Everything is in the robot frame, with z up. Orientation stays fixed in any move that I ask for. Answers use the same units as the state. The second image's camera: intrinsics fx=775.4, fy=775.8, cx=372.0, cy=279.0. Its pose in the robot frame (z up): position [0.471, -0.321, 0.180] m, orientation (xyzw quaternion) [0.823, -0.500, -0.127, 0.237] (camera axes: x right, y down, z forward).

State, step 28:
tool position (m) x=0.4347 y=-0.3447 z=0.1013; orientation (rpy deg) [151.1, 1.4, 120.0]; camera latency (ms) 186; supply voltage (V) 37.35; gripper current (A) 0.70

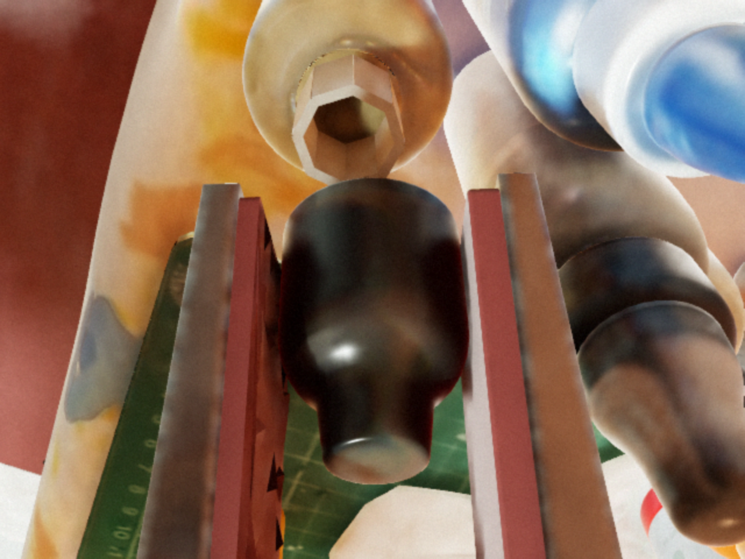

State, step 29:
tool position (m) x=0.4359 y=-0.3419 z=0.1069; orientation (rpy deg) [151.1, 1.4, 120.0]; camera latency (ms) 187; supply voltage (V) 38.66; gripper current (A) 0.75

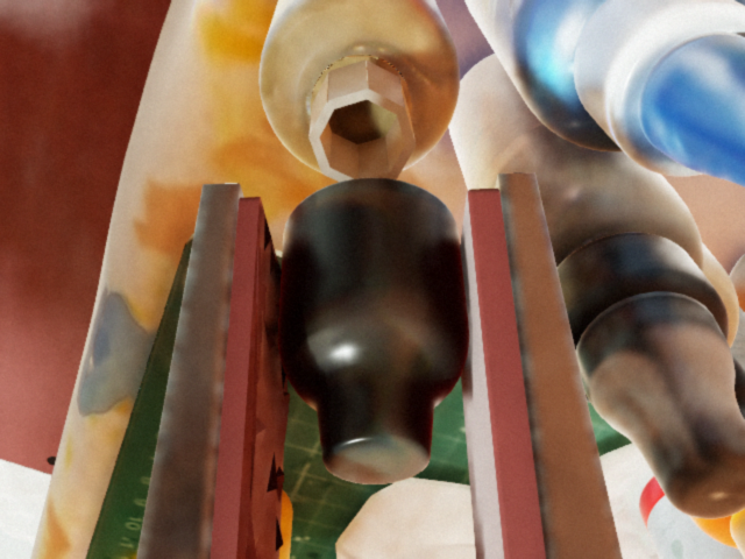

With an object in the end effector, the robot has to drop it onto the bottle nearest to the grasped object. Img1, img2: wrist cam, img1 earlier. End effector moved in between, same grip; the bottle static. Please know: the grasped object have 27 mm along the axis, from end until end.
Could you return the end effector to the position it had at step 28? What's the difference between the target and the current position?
x=-0.0012 y=-0.0028 z=-0.0056
